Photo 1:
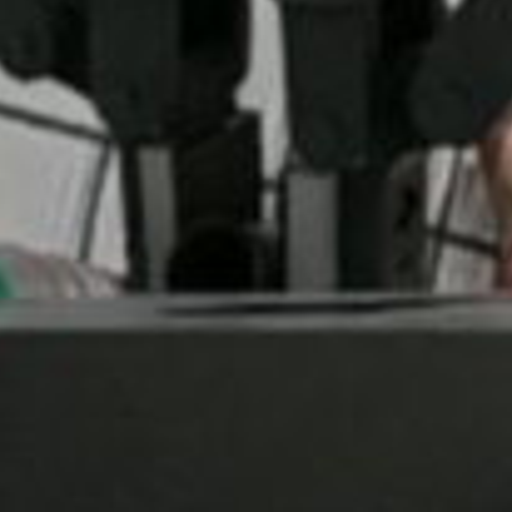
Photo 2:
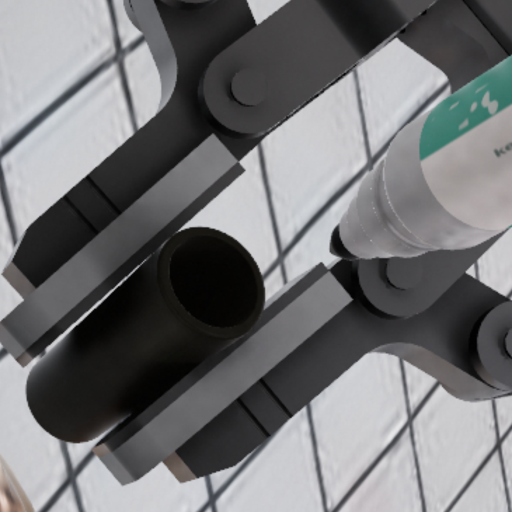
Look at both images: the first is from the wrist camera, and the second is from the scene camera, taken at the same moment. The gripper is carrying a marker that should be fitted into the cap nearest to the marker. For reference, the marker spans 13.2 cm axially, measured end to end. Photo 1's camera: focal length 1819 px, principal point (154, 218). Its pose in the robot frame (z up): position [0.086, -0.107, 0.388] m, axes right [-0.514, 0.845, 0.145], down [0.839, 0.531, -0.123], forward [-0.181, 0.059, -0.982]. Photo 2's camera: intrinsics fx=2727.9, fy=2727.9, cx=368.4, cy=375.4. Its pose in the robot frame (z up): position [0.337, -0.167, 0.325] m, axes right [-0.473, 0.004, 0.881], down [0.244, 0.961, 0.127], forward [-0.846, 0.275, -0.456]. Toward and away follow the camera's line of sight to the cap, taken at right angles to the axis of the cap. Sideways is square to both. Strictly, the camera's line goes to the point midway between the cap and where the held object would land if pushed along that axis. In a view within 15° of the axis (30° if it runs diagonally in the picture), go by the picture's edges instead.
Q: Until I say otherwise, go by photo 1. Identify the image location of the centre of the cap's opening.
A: (211, 272)
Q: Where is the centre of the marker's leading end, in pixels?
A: (137, 291)
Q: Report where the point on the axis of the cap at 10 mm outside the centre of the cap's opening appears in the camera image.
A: (174, 265)
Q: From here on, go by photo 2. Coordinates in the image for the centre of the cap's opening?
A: (213, 281)
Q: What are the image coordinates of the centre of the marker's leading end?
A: (334, 250)
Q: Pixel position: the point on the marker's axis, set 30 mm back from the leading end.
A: (452, 178)
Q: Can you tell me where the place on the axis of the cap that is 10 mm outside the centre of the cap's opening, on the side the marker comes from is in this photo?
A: (251, 250)
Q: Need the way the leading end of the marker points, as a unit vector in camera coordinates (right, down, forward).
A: [-0.45, 0.23, 0.86]
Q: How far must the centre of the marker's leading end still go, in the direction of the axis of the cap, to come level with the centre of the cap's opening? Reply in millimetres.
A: 27.1 mm
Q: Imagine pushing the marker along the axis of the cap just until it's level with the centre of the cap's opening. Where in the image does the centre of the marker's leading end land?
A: (226, 333)
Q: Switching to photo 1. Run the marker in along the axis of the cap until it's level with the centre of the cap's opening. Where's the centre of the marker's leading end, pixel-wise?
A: (244, 309)
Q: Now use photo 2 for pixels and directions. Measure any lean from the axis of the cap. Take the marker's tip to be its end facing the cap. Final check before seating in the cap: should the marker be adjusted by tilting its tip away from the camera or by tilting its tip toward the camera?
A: It should be adjusted by tilting its tip 10° toward the camera.
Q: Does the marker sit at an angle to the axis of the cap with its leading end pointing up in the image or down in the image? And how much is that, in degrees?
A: up, 3°
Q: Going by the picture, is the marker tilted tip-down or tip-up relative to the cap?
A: tip-up
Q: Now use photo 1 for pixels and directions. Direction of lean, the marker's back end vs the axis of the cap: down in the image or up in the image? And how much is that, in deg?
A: down, 10°
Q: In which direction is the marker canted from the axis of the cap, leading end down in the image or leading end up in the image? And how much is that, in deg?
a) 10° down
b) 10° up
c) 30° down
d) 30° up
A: b
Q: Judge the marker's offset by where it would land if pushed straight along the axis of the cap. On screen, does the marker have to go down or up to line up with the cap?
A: Up
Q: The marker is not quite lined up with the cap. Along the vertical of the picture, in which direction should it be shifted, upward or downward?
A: Upward
